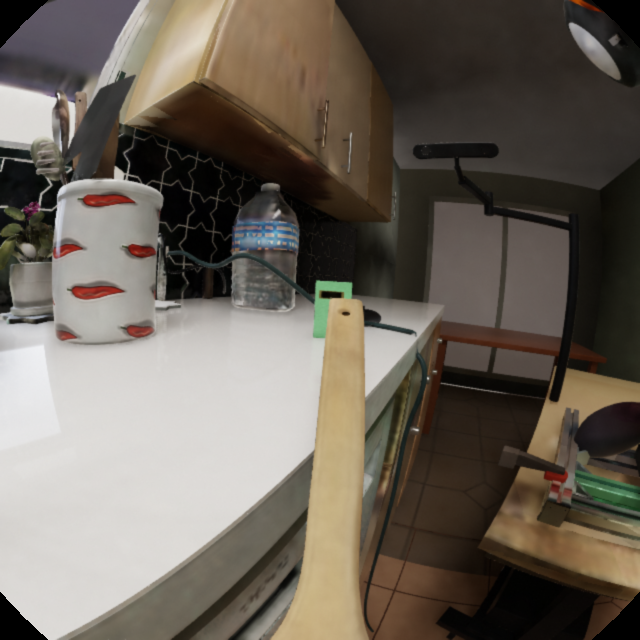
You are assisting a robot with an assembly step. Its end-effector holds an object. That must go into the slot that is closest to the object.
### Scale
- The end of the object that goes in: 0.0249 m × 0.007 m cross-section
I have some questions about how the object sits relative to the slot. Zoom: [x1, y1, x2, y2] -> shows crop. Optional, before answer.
[280, 210, 440, 370]
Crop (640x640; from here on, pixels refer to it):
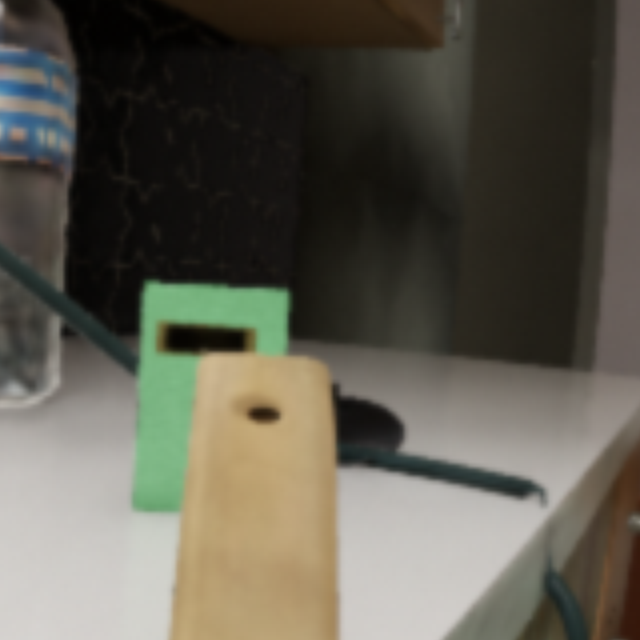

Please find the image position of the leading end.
(263, 367)

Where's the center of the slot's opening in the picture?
(206, 339)

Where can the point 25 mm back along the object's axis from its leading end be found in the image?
(261, 438)

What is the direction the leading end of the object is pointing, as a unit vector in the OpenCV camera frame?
[0.09, -0.55, 0.83]

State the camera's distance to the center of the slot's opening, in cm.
37.4 cm

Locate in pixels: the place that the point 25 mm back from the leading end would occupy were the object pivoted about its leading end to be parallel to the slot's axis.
(280, 379)

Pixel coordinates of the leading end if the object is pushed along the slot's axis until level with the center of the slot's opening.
(207, 328)

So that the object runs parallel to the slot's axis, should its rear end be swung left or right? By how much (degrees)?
7° right

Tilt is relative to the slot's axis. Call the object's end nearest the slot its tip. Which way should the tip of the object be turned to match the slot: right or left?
Left

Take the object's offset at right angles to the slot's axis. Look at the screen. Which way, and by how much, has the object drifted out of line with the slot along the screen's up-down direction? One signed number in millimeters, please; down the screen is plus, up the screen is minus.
-3.6 mm

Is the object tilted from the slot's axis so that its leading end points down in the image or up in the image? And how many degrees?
25° up
